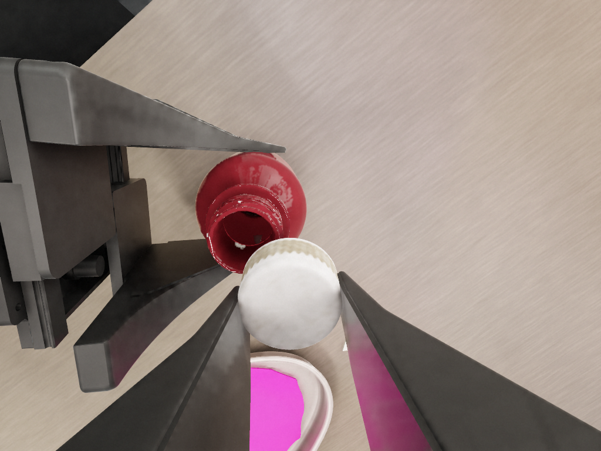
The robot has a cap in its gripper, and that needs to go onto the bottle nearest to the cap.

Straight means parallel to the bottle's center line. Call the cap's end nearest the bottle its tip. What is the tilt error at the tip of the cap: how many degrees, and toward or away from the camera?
4° toward the camera
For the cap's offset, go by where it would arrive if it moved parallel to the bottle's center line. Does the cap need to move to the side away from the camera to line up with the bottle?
No
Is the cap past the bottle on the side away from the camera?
Yes
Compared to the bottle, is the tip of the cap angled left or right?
Right.
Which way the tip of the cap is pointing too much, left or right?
It points too much to the right.
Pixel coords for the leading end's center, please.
(290, 281)
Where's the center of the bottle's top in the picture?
(244, 241)
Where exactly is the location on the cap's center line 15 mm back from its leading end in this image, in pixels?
(290, 308)
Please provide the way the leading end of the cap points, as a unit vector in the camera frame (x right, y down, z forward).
[-0.03, -0.34, 0.94]
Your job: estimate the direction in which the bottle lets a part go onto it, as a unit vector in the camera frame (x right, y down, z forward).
[-0.09, -0.27, 0.96]
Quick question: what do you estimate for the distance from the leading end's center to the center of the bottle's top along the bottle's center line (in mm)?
11.5 mm
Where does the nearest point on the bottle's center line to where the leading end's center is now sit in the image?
(241, 253)
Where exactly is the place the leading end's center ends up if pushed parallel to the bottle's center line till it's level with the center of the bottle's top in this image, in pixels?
(288, 267)
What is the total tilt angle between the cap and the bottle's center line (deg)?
5 deg
